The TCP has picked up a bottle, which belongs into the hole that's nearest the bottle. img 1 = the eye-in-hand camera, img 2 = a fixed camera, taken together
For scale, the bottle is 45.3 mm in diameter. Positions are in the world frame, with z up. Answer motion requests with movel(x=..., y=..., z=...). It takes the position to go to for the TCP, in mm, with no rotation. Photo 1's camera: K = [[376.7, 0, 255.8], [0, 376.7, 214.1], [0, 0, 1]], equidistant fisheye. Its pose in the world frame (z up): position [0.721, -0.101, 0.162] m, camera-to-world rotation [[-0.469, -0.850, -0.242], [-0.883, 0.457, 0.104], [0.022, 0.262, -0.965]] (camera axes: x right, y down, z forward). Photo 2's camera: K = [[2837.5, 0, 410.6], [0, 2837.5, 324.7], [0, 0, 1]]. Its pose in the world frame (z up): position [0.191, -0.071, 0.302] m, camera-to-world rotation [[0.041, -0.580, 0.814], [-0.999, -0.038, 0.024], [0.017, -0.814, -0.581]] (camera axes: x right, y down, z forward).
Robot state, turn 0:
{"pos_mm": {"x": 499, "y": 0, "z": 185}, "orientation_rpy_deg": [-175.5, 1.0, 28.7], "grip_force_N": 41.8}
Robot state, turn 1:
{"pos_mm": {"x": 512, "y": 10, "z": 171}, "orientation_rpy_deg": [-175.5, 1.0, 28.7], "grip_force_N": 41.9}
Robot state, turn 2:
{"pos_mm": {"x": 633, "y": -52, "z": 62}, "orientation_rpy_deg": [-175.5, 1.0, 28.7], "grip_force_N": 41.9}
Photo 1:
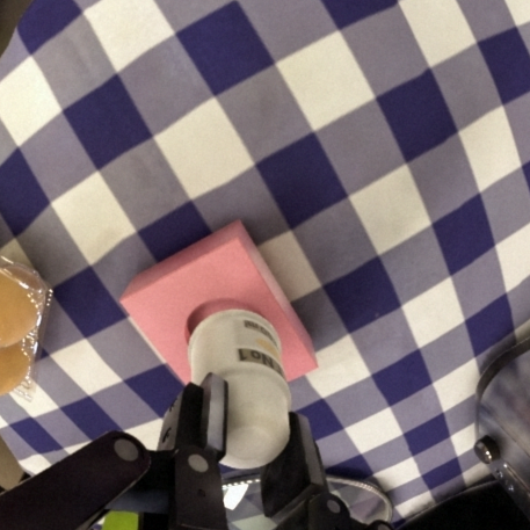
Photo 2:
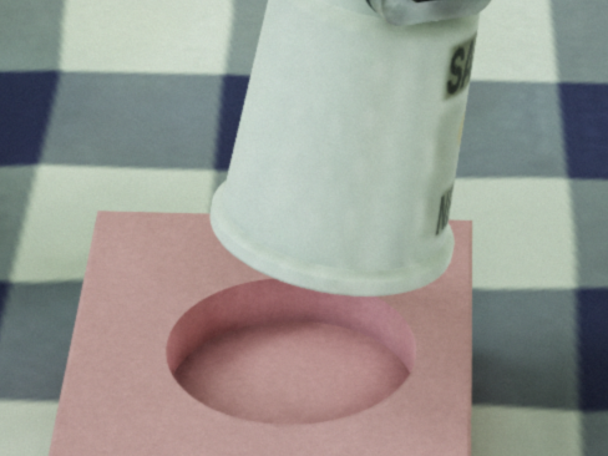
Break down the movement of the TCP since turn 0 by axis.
{"x": 134, "y": -52, "z": -123}
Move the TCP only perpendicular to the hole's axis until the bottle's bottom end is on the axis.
movel(x=630, y=-45, z=62)
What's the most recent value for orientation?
[-175.5, 1.0, 28.7]
